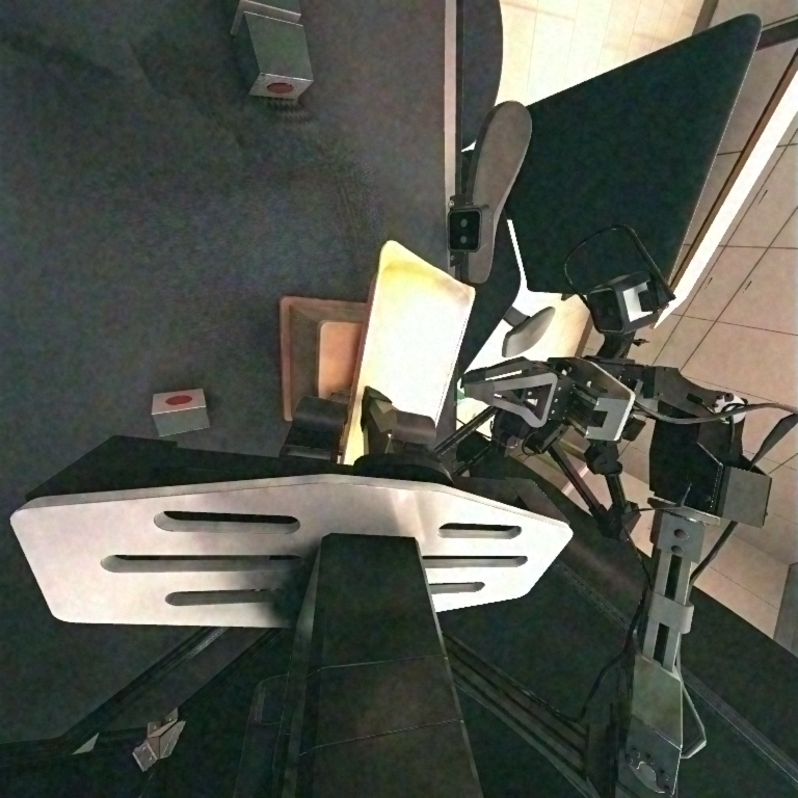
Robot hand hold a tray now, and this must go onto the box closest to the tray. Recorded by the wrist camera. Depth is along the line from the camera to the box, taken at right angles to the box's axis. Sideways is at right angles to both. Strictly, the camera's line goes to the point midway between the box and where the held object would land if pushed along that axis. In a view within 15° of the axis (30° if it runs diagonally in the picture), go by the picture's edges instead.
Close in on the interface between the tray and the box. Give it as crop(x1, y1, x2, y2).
crop(220, 200, 610, 590)
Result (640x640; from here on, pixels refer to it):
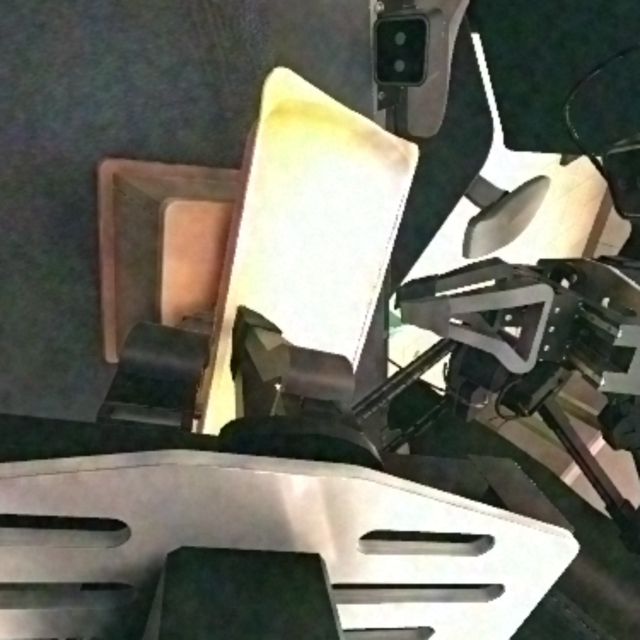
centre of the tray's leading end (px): (300,309)
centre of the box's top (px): (276,325)
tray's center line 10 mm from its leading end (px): (314,315)
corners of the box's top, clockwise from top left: (165,199), (386,209), (335,392), (155,454)
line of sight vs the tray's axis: 57.4 deg
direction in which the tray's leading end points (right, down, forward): [-0.76, -0.36, 0.54]
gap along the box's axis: 19.8 mm
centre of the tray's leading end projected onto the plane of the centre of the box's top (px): (279,295)
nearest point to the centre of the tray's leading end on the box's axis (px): (295,340)

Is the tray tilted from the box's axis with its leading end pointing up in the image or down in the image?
down

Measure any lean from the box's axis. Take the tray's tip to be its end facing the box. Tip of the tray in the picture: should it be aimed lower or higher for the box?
higher

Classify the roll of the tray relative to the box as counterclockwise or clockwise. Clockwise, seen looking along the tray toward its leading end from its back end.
clockwise

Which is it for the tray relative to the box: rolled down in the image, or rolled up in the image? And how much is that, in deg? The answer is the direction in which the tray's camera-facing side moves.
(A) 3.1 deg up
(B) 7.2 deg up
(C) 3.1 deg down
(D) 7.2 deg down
B

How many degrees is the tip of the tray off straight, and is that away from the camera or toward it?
8.2°, toward the camera

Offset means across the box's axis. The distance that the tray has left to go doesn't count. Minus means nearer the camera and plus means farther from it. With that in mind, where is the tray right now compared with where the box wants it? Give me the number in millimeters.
-13.1 mm

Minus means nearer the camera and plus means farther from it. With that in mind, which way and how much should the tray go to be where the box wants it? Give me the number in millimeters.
+13.1 mm

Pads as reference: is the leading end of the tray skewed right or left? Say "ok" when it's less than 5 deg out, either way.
left

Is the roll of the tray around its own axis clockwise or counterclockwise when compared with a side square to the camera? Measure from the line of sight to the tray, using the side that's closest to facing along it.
counterclockwise

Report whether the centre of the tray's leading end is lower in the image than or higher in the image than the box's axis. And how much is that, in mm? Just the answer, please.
higher, 15.8 mm
